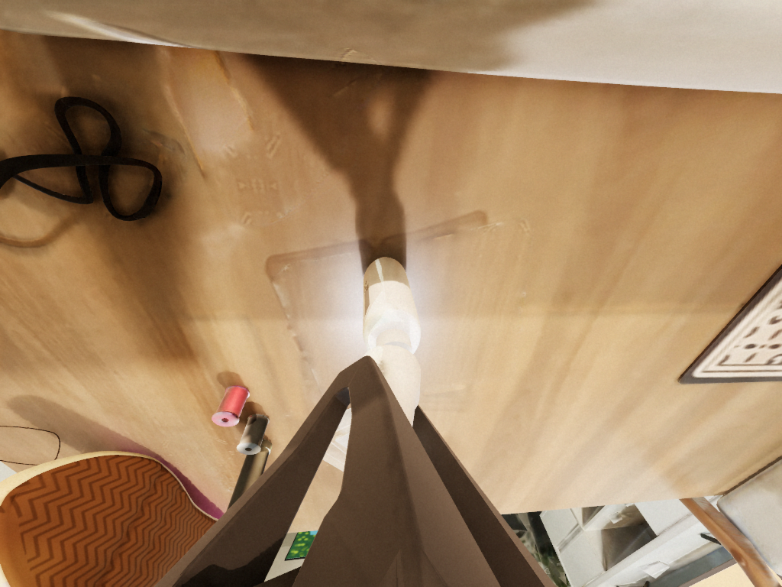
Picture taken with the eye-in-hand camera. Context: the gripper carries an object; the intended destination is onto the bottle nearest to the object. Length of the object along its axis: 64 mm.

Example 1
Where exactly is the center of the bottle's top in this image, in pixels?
[394, 355]
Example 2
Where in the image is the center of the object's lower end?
[390, 368]
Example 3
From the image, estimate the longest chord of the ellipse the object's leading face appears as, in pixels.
61 px
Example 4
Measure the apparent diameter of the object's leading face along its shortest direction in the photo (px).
45 px
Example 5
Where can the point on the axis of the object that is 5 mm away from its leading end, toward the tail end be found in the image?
[389, 377]
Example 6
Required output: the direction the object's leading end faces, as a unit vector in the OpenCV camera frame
[0.10, -0.48, 0.87]
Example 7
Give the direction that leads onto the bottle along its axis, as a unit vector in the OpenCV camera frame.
[-0.08, -0.54, 0.84]
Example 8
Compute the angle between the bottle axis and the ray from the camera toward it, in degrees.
45.7°
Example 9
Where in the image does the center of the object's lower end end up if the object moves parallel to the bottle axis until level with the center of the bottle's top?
[388, 352]
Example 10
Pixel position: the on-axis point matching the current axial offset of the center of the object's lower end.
[396, 370]
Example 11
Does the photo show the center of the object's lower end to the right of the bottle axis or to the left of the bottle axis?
left
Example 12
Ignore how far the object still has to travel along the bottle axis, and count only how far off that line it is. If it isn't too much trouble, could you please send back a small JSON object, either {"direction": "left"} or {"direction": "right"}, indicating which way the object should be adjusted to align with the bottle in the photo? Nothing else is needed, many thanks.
{"direction": "right"}
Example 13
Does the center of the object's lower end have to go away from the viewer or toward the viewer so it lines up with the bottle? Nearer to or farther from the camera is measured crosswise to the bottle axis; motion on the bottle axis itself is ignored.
away
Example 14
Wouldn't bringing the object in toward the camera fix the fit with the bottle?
No
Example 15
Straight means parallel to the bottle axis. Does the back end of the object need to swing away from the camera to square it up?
Yes
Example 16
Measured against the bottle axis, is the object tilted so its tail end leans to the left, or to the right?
left
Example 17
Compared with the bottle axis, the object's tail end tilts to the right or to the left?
left
